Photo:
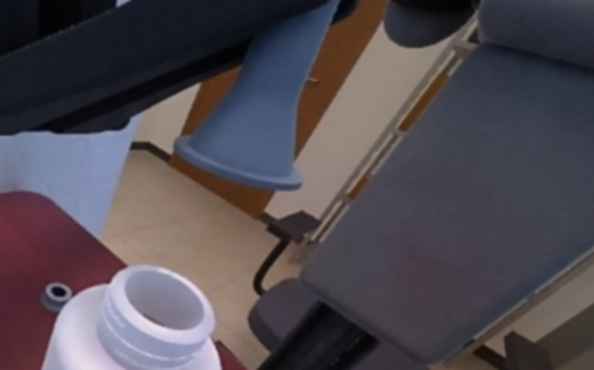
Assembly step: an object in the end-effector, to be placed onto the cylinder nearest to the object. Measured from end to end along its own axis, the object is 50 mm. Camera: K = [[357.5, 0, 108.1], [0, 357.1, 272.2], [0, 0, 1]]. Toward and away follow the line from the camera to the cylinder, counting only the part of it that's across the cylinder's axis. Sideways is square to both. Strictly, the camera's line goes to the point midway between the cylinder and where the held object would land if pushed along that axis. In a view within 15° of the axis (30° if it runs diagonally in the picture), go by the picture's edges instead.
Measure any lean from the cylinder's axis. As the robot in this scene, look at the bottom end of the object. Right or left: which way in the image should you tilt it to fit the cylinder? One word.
left

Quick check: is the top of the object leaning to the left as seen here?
Yes.
